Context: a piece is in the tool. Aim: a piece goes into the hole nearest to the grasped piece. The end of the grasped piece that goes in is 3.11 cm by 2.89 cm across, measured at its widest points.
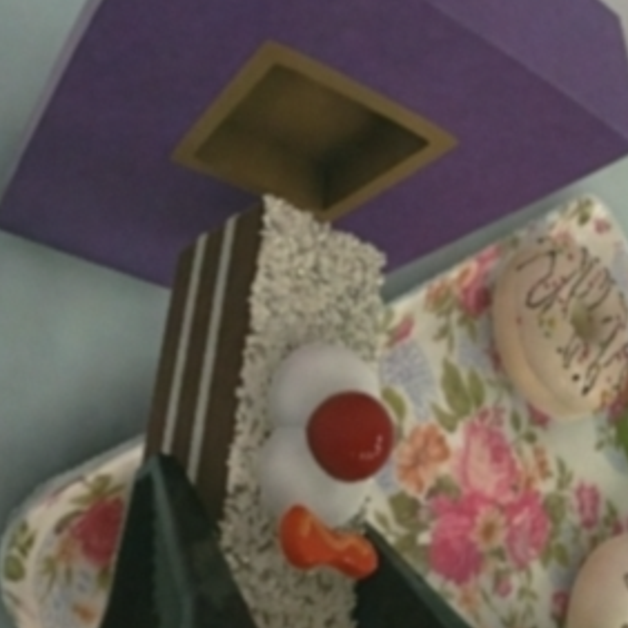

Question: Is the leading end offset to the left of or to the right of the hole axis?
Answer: left

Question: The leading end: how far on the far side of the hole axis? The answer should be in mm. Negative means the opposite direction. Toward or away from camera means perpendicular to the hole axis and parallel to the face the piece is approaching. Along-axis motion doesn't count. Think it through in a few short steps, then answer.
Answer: Leading end at [278, 246], hole at [304, 147]
Gap along the axis ≈ 14.0 mm
Pushed straight in, it lands at [287, 184]
Its miss has a component of 39.1 px to the far side
Scale that way ≈ 2.81 px/mm
Offset = 39.1 / 2.81 = 13.9 mm
=> 13.9

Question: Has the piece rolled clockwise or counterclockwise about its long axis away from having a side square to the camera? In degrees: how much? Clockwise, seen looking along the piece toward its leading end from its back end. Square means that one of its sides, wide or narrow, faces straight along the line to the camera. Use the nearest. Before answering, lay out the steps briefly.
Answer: Across its leading end, its midline runs from [216, 218] to [334, 271]
Square to the camera, that would run from [204, 238] to [352, 254]
So it's rolled about 35° clockwise
=> clockwise, 35°

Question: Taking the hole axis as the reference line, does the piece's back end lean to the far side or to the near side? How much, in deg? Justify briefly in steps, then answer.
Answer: If it were straight, the piece would be seen about 64° from end-on
It's seen about 63° from end-on
Its back end leans 64 - 63 = 1° to the near side, so its leading end points to the far side
=> near side, 1°

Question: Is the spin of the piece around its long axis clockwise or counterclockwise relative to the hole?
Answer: clockwise

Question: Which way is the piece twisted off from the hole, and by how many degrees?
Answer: Clockwise, 7°

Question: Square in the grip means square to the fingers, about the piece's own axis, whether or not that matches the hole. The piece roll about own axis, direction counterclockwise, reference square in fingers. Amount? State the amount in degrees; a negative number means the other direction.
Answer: -7

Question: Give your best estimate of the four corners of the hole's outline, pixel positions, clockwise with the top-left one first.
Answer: [277, 60], [434, 141], [324, 212], [186, 154]

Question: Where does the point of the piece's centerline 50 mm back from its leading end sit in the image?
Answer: [249, 510]

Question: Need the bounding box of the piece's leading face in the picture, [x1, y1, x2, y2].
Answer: [174, 187, 388, 290]

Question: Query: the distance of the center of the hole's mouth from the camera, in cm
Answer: 13.2 cm

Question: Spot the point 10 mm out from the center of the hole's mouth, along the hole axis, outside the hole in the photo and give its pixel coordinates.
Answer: [298, 193]
